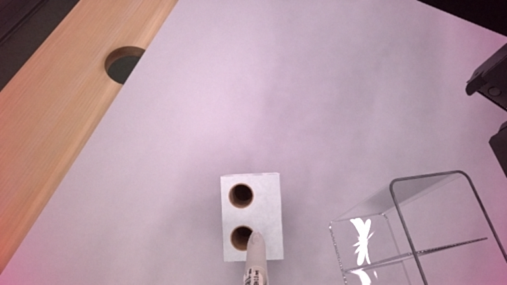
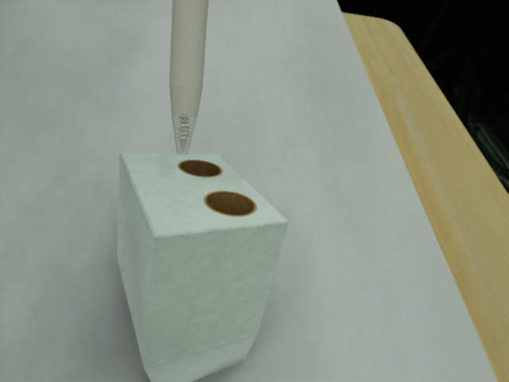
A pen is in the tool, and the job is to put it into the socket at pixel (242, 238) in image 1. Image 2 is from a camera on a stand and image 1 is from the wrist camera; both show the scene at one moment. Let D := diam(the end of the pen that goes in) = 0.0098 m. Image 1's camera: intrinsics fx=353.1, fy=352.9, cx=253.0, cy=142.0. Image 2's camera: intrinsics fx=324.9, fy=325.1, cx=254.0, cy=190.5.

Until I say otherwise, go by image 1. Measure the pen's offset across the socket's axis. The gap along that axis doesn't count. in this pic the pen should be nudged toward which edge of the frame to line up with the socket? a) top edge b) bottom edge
b

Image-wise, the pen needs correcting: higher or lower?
Lower

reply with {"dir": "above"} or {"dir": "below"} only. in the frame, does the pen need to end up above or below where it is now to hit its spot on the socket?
{"dir": "below"}

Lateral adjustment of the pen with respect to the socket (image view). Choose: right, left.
Left

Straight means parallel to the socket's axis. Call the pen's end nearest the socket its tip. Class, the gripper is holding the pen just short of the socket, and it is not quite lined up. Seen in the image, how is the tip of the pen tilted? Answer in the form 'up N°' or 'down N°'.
up 10°

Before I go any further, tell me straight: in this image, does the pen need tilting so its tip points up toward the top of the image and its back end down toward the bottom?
No

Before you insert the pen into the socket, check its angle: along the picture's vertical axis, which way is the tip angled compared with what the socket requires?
Up
